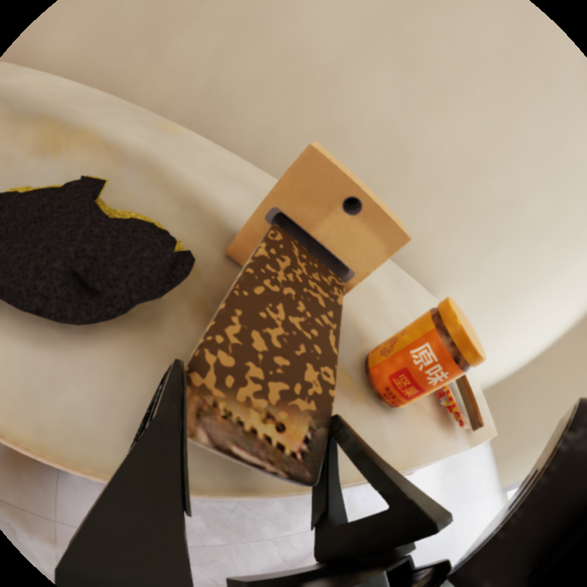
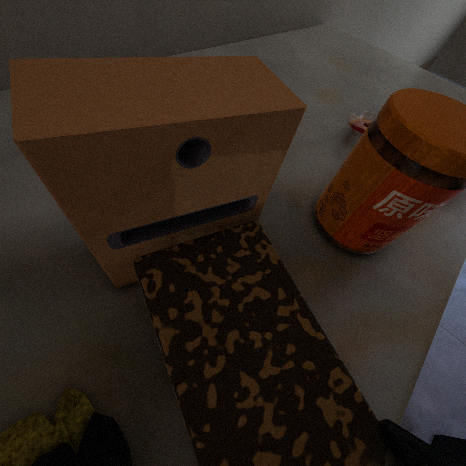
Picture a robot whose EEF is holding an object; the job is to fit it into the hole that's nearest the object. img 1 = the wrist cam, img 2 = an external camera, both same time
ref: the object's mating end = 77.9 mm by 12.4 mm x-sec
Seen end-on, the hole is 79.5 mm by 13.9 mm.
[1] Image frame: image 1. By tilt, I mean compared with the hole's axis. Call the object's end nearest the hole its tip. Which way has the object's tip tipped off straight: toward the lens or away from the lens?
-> Toward the lens, by 4°.

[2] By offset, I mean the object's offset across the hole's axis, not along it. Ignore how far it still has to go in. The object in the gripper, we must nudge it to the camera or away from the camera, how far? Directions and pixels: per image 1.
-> To the camera, 4 mm.

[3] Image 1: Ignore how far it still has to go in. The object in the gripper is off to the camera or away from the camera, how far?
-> Away from the camera, 4 mm.

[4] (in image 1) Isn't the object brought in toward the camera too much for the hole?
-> No

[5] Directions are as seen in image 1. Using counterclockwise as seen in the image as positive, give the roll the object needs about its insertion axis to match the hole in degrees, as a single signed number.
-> 2

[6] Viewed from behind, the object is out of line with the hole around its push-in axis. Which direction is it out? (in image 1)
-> Clockwise

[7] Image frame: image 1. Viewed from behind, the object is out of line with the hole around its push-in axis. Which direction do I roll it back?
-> Counterclockwise
